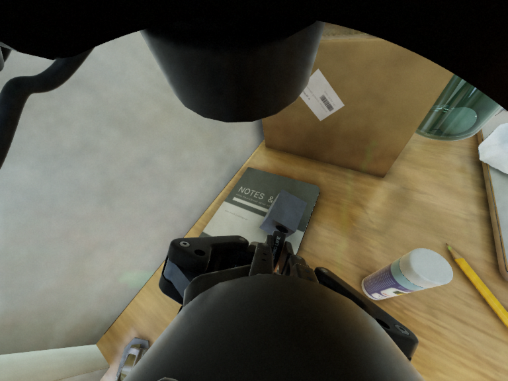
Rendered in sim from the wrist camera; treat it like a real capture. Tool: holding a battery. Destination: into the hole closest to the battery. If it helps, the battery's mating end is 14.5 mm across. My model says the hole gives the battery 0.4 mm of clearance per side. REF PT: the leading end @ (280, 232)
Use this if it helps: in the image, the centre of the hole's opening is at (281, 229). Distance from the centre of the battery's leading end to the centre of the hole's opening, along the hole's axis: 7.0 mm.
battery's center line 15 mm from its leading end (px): (276, 246)
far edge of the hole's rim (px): (280, 231)
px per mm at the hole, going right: 0.9
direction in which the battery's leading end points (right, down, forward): [0.32, -0.88, 0.36]
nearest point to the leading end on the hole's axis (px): (279, 234)
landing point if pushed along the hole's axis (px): (282, 227)

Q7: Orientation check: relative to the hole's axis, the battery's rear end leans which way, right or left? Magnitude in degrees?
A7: right, 8 degrees

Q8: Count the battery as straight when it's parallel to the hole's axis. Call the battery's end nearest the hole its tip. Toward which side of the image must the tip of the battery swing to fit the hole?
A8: Right

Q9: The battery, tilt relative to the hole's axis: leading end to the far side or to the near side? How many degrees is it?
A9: near side, 10 degrees

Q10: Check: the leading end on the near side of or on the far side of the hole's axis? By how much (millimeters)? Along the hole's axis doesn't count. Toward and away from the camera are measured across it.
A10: Unclear from this view: probably between 15.0 mm to the near side and 2.0 mm to the near side. I'd look again from closer, or from another side.
